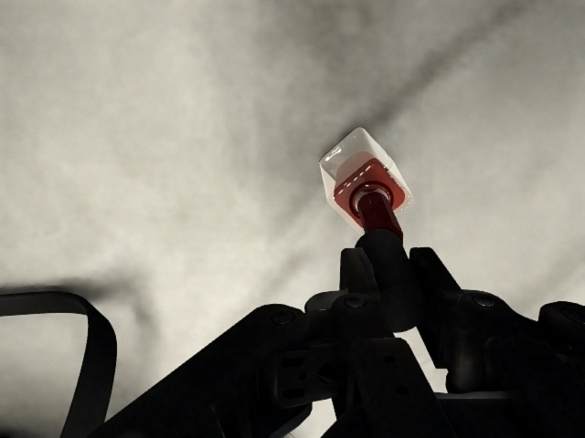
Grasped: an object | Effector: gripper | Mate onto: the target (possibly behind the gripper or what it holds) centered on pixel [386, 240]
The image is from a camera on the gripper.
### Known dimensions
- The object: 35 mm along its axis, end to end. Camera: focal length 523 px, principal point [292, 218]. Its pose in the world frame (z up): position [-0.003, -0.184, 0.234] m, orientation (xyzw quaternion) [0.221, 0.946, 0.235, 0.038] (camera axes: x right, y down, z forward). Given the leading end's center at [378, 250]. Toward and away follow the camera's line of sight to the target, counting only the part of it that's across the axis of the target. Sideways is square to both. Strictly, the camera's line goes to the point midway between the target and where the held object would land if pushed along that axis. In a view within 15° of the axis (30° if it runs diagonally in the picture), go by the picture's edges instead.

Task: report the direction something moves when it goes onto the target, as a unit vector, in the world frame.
[0.00, 0.00, -1.00]
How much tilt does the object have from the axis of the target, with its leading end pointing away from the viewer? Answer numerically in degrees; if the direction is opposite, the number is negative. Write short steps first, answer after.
Leading end at [378, 250]
30 mm back along its center line: [395, 301]
If it were straight, that would be at [396, 302]
The difference has a component of 1.4 px toward the viewer
At about 2.71 px/mm, that's 1.4 / 2.71 = 0.5 mm
Its back end leans asin(0.5 / 30) = 1° that way, so its leading end points away from the viewer
So: 1
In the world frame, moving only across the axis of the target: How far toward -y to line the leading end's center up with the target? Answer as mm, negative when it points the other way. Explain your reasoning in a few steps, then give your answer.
Move to the right ≈ 3.8 mm, along [-1.00, 0.08, 0.00]
Move away from the viewer ≈ 0.1 mm, along [0.08, 1.00, 0.00]
y: 3.8 × 0.08 + 0.1 × 1.0 = 0.4 mm
So: -0.4
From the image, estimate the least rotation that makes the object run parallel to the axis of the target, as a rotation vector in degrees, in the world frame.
[-1, 0, 0]
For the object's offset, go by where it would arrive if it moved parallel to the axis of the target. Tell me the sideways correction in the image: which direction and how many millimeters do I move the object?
Right, 3.8 mm
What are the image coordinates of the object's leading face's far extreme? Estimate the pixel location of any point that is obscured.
[385, 269]
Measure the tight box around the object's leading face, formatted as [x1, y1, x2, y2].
[353, 228, 402, 270]
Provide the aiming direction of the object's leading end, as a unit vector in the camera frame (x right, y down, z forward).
[-0.02, -0.45, 0.89]
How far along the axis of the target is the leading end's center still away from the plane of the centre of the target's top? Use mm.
4.3 mm
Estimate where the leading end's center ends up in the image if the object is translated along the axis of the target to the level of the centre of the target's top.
[375, 243]
